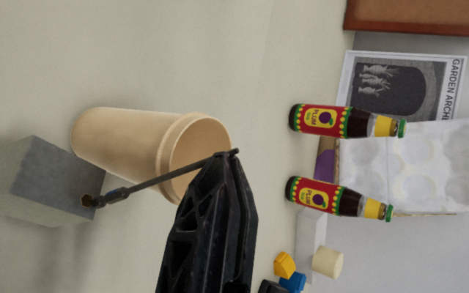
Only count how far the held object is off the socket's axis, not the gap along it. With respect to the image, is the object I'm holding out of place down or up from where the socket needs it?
down
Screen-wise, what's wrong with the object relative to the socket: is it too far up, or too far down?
It's too far down on the screen.
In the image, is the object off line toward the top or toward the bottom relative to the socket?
Toward the bottom
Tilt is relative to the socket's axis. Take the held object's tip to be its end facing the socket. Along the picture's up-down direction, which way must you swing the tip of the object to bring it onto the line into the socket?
Upward
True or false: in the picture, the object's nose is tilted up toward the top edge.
False
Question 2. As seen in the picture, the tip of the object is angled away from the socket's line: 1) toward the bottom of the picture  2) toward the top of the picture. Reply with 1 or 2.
1
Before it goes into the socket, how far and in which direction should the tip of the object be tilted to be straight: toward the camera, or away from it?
2° toward the camera
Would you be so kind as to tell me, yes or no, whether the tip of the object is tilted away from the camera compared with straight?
Yes
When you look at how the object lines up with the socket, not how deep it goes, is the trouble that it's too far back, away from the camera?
Yes
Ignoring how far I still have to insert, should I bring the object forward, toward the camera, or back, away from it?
I should bring it forward.
